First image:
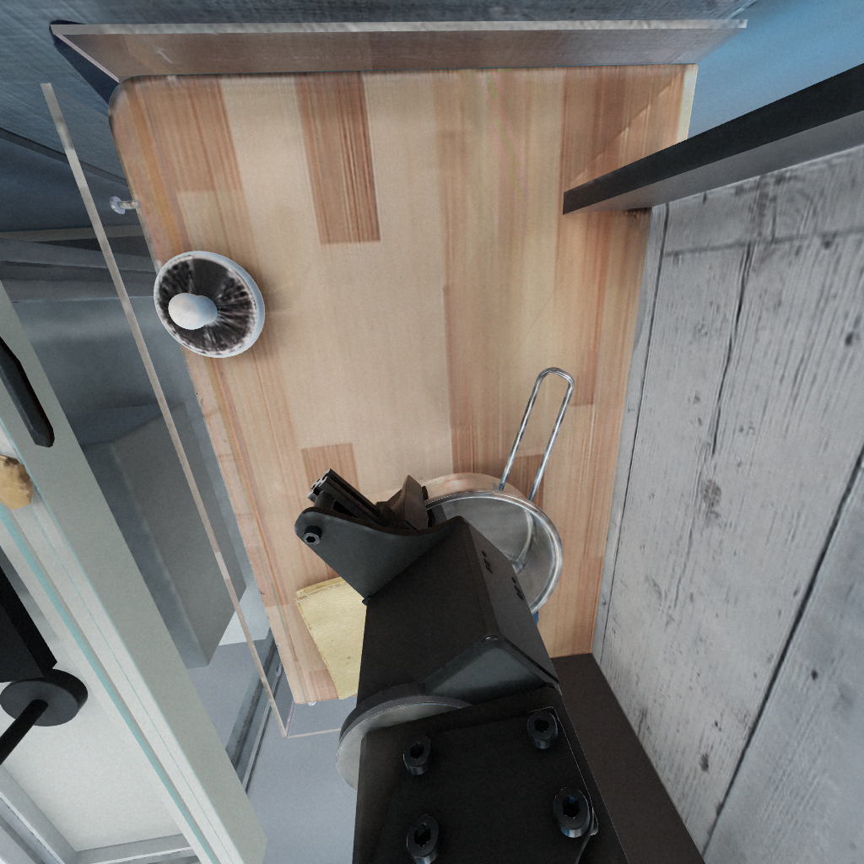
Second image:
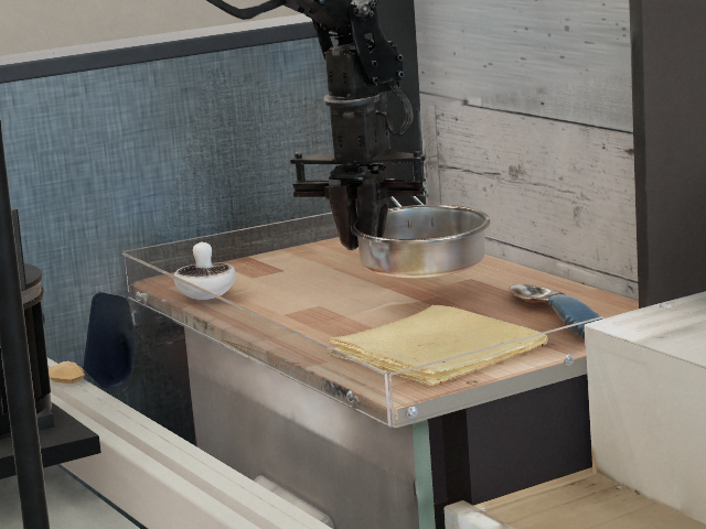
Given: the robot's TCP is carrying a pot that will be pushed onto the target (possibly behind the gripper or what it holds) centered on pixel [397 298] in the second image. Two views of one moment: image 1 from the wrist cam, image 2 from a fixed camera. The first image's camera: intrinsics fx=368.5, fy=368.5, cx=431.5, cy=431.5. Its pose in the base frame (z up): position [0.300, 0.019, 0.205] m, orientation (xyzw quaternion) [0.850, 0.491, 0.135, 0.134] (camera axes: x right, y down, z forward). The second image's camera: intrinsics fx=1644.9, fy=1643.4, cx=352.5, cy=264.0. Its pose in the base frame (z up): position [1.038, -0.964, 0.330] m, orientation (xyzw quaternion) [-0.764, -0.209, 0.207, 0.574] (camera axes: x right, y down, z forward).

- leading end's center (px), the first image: (459, 537)
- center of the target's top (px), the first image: (440, 470)
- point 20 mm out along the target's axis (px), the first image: (444, 485)
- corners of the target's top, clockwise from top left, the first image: (92, 75), (701, 56), (607, 660), (291, 706)
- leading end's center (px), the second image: (422, 261)
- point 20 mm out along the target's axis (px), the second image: (395, 271)
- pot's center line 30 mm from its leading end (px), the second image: (420, 220)
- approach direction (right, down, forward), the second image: [0.08, 0.96, 0.26]
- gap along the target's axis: 31.8 mm
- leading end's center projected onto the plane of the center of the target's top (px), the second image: (425, 304)
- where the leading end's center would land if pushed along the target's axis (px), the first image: (451, 507)
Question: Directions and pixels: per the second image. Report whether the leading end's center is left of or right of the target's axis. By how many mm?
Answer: right, 19.9 mm
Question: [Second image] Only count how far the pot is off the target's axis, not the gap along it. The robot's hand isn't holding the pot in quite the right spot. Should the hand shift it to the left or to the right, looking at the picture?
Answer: It should shift it to the left.
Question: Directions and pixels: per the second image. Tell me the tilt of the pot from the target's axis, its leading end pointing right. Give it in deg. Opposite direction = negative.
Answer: -0.8
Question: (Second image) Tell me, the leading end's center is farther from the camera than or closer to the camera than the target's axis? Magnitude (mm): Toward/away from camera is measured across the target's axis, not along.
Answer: closer, 20.5 mm
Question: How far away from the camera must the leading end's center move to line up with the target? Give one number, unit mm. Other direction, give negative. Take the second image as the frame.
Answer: +20.5
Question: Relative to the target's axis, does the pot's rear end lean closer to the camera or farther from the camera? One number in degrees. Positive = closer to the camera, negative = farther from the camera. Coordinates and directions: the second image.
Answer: +1.3
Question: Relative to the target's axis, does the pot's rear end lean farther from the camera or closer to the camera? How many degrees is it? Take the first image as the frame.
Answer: farther, 1.5 deg
